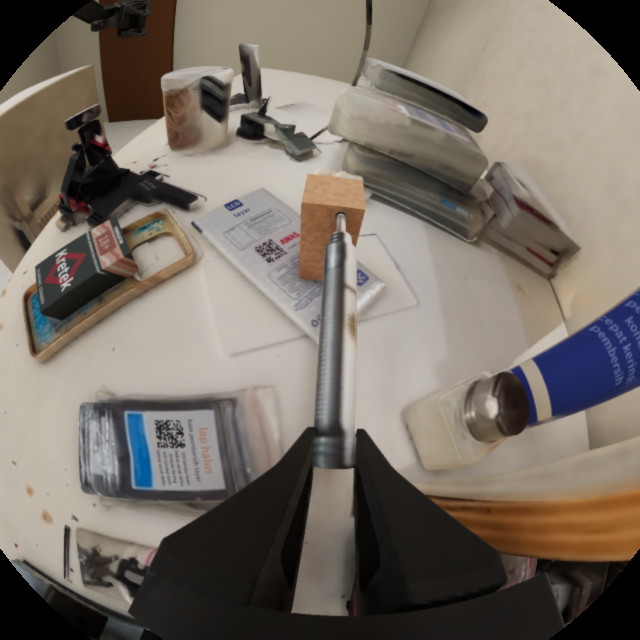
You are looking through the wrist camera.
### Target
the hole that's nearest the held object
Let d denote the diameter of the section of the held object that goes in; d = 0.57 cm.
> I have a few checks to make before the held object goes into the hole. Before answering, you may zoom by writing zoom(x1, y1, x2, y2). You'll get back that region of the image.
zoom(270, 190, 370, 290)
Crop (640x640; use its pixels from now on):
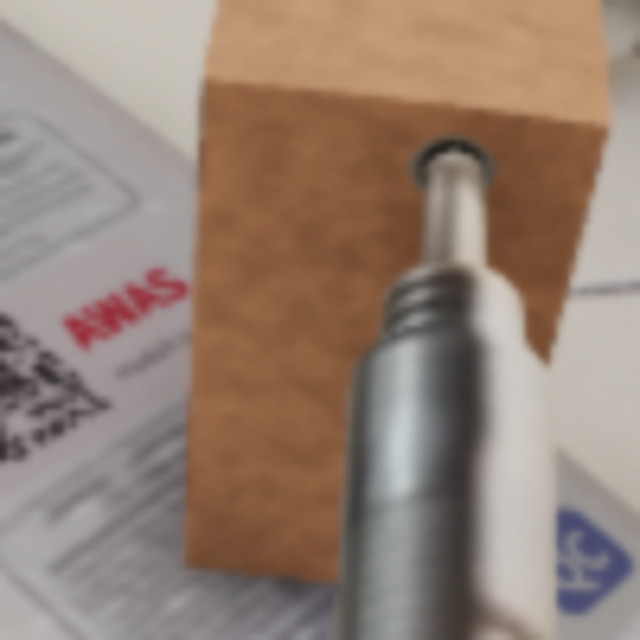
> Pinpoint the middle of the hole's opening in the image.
(452, 169)
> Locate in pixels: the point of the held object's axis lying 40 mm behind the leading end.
(447, 526)
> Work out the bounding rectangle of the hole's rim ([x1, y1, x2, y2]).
[417, 141, 488, 196]
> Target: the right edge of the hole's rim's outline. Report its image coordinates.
(488, 170)
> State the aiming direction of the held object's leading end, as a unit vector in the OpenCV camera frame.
[0.06, -0.91, 0.40]
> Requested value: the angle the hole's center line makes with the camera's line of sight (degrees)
38 degrees
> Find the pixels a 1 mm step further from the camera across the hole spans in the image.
8.1
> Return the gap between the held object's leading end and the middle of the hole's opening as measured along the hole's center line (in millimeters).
4.6 mm
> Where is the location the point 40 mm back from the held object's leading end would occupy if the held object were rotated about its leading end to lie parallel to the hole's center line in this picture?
(446, 492)
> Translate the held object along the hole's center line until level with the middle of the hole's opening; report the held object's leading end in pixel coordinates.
(455, 142)
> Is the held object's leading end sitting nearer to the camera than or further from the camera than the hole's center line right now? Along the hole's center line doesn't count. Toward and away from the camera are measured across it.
Nearer
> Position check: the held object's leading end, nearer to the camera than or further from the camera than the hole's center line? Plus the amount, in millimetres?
Nearer, 3.3 mm
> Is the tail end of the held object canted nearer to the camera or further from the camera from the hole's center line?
Further
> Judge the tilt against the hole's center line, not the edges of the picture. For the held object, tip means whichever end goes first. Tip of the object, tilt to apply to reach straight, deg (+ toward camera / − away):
-6°
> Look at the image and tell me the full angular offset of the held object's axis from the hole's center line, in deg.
6 degrees
